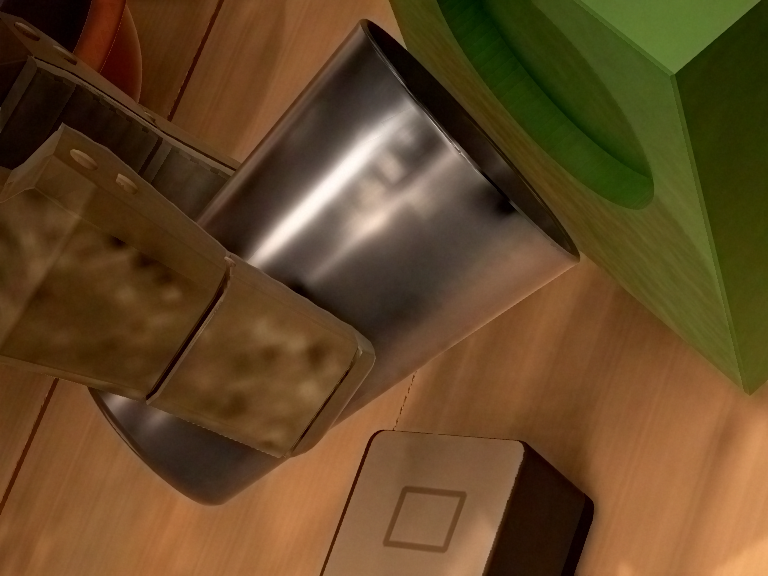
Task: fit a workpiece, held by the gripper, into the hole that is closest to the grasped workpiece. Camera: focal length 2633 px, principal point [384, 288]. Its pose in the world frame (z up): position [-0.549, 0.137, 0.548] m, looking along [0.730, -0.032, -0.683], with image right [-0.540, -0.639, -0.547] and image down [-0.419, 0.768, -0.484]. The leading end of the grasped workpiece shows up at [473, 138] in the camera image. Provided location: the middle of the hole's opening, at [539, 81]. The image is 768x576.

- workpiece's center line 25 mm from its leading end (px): [392, 210]
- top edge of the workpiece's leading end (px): [363, 16]
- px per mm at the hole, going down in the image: 4.3
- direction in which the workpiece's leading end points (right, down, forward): [0.74, -0.66, -0.15]
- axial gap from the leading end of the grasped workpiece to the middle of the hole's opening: 20.5 mm
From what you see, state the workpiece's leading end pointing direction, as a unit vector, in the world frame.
[-0.23, -0.97, 0.02]
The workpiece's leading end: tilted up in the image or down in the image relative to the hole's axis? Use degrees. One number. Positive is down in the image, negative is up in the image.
-1.8
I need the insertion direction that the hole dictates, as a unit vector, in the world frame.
[0.00, -0.97, -0.23]
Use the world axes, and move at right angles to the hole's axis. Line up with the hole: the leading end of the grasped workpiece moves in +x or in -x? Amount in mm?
-x, 0.6 mm
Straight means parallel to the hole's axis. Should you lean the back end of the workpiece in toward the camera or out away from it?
toward
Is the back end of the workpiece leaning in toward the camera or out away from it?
away
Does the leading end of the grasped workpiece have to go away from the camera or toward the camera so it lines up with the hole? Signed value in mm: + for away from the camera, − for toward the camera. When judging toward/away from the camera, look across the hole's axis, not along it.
-0.7
